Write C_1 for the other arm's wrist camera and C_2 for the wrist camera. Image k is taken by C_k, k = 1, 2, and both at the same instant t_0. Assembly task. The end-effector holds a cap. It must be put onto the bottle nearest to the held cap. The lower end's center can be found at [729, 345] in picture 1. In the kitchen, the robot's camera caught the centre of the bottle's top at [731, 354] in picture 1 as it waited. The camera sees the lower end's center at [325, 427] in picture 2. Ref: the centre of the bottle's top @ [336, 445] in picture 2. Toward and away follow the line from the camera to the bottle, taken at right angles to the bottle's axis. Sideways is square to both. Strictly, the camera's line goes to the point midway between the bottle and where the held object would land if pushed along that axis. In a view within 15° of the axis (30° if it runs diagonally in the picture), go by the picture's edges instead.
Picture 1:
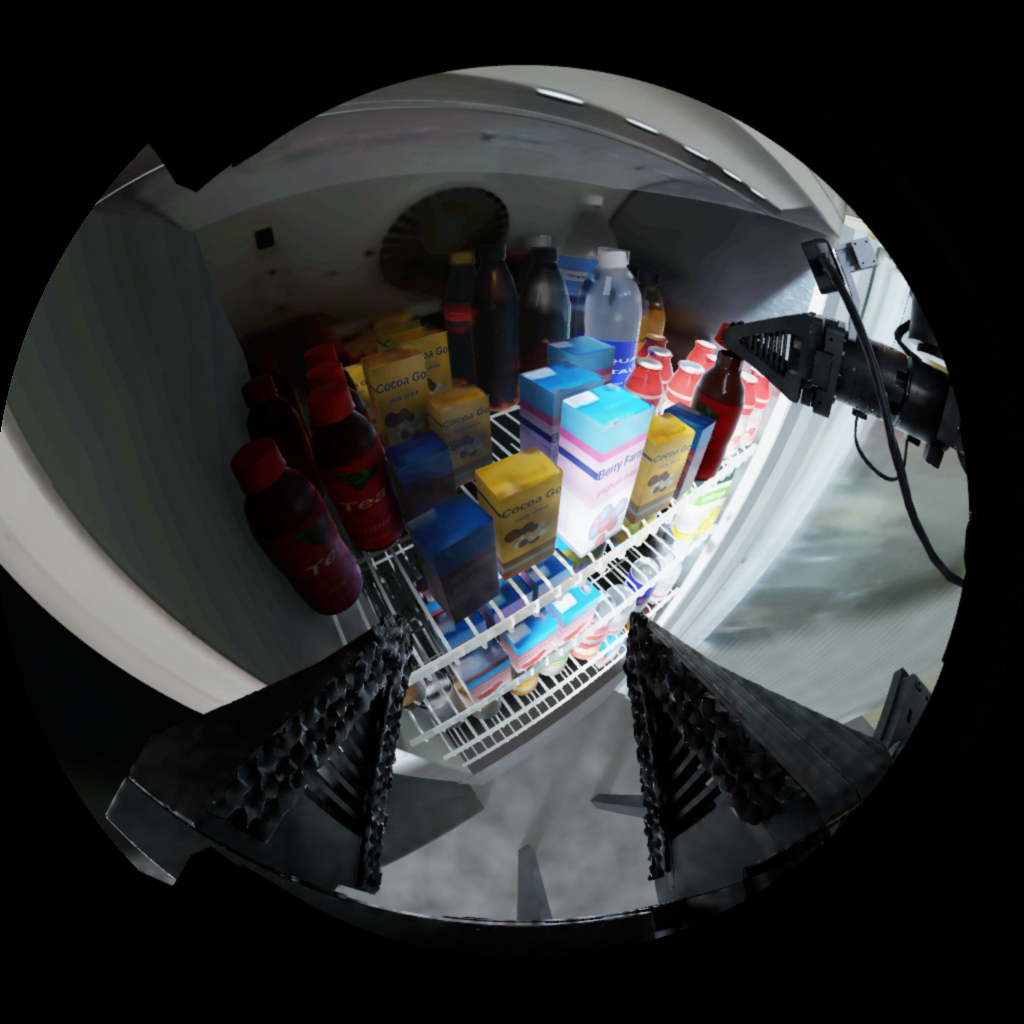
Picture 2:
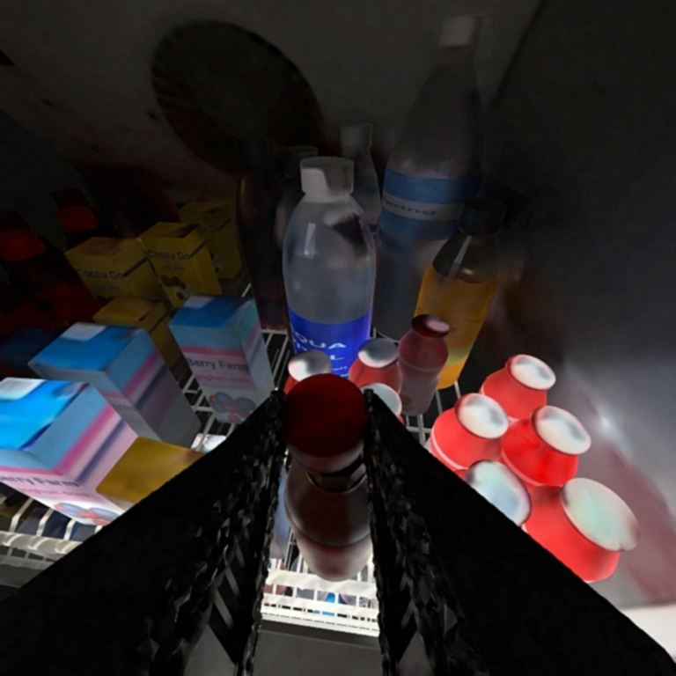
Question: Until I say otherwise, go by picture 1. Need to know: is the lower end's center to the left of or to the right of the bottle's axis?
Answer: left
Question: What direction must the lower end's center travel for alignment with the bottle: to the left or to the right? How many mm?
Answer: right, 3.6 mm
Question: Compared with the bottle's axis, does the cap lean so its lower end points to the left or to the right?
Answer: left
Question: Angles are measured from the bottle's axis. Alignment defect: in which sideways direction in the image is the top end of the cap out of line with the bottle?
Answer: Right
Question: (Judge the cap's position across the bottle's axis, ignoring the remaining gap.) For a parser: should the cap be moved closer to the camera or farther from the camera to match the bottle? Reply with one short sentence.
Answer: It should be moved farther from the camera.
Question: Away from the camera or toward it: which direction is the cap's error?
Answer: Toward the camera.
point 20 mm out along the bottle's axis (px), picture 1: [736, 334]
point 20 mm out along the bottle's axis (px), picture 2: [336, 416]
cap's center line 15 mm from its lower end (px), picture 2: [324, 411]
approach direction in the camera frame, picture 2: [-0.01, 0.74, 0.68]
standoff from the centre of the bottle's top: 8.2 mm
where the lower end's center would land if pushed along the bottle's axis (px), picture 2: [326, 438]
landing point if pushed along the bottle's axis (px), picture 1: [727, 354]
